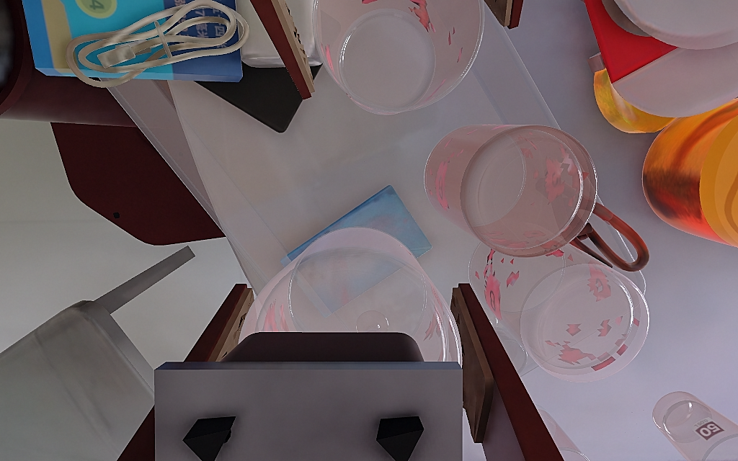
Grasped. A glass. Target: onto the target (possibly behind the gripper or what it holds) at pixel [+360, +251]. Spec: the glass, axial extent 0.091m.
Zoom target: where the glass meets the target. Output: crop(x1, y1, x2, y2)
crop(190, 161, 490, 461)
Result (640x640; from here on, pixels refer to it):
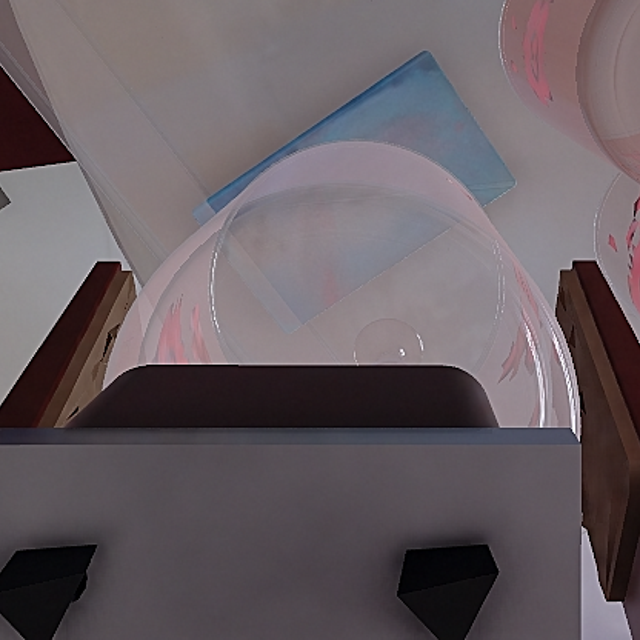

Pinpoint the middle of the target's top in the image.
(362, 192)

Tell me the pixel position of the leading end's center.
(356, 287)

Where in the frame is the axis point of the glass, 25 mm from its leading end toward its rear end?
(354, 312)

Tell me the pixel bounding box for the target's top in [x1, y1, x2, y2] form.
[204, 47, 520, 327]

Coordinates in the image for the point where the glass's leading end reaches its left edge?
(207, 283)

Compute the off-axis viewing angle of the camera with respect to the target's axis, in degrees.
16

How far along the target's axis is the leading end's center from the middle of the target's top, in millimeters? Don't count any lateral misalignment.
78.1 mm

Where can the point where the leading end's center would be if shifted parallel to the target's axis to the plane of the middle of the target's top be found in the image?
(359, 193)

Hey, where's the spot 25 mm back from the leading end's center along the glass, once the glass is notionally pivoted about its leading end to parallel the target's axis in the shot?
(354, 336)

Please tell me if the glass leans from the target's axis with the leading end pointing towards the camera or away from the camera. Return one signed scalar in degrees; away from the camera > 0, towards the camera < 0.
11

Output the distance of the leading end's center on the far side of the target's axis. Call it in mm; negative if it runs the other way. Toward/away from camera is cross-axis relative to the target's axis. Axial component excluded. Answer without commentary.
0.4
